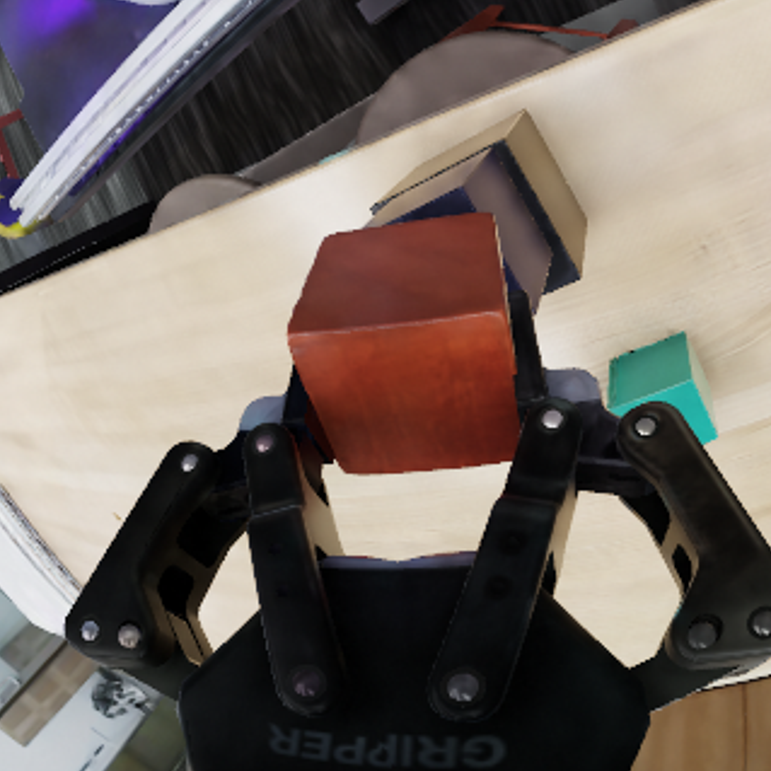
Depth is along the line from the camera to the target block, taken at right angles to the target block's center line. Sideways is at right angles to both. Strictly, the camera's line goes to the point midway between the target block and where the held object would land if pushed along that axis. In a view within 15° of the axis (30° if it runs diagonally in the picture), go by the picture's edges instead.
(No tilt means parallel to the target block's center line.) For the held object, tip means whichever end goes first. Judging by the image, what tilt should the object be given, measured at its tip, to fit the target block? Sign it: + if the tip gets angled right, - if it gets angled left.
15°
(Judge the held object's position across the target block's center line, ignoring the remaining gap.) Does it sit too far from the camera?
No.
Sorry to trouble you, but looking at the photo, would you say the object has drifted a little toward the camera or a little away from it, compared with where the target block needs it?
toward
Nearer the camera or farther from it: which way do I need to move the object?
Farther from it.
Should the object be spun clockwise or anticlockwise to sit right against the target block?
anticlockwise
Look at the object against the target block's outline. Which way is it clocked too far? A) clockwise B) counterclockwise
A
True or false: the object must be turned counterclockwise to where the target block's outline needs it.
True
